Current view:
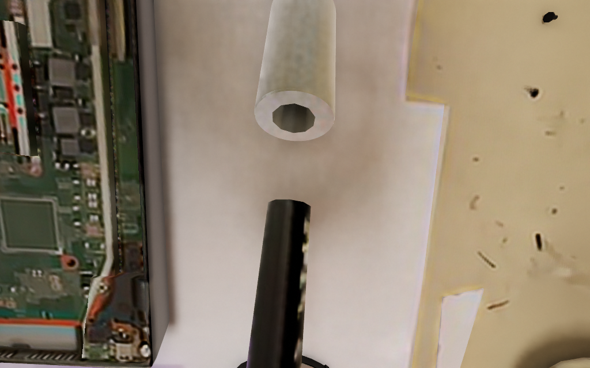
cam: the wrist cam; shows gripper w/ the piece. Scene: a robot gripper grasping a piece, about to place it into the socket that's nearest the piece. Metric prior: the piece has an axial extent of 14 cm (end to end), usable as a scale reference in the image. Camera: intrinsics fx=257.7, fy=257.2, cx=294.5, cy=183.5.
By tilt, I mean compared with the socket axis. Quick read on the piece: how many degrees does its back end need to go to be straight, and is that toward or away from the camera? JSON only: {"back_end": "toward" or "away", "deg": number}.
{"back_end": "toward", "deg": 7}
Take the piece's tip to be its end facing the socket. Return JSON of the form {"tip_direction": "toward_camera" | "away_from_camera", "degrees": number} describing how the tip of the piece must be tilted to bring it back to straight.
{"tip_direction": "away_from_camera", "degrees": 7}
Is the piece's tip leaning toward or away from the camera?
It's leaning toward the camera.
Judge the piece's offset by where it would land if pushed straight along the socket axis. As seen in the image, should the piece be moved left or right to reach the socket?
Left
